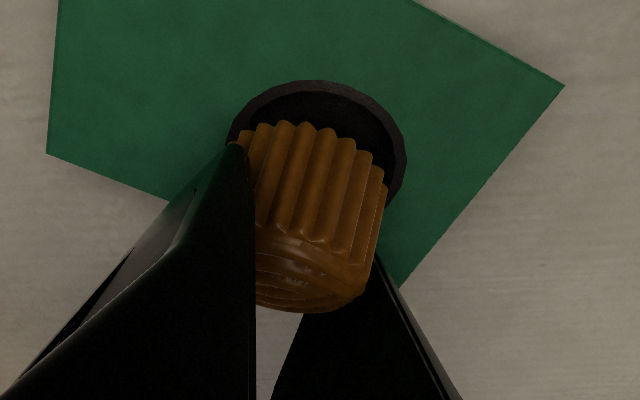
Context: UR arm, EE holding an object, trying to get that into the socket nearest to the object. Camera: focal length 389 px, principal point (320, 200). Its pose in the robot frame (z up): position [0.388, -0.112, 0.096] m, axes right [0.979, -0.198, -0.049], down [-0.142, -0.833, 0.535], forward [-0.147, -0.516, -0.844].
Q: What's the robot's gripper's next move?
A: Tilt the object's rear end 6 degrees right and 18 degrees toward the camera, pivoting on its leading end. Shift the object 2 mm right. Then slide it straight in.

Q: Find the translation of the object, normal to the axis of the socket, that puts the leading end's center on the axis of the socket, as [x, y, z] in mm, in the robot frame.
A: [1.6, -0.1, 0.0]

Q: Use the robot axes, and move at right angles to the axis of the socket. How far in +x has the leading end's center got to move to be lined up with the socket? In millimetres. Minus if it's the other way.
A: 2

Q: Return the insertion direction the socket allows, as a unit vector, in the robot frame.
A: [0.00, 0.00, -1.00]

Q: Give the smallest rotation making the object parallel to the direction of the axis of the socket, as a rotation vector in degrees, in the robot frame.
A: [-15, 11, 0]
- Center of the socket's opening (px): (315, 165)
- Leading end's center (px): (304, 180)
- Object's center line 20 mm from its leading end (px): (276, 276)
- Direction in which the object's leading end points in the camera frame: [0.19, -0.75, 0.64]
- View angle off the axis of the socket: 27 degrees
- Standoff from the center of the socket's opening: 6 mm
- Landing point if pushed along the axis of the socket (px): (307, 165)
